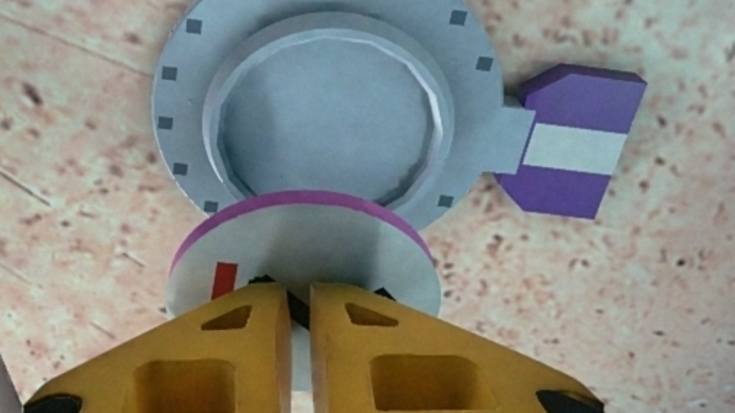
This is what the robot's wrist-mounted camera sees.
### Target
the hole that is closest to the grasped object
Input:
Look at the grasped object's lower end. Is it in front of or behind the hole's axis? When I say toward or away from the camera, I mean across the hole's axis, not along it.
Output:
behind

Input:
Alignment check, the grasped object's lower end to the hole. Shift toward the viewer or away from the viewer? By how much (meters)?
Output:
0.006 m toward

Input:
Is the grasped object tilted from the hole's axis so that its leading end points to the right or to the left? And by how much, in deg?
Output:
0 deg

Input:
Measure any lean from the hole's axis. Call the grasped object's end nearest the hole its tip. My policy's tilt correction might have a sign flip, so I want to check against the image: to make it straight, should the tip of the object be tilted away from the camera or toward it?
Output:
The tip should be tilted away from the camera.

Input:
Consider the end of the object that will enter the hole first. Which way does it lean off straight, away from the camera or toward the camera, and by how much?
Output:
Toward the camera, 6°

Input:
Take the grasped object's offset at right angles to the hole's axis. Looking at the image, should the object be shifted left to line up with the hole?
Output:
No

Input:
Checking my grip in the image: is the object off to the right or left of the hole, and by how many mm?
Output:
Left, 7 mm

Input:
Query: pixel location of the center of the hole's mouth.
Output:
(328, 138)

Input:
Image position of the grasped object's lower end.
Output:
(302, 288)

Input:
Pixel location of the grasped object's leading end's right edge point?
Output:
(435, 280)

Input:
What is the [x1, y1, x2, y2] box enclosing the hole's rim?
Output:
[220, 40, 439, 225]

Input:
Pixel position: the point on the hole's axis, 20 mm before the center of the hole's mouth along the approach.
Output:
(337, 206)

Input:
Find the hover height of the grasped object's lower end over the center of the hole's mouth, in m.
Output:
0.031

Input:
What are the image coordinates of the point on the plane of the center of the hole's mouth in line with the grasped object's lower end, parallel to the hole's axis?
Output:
(297, 167)
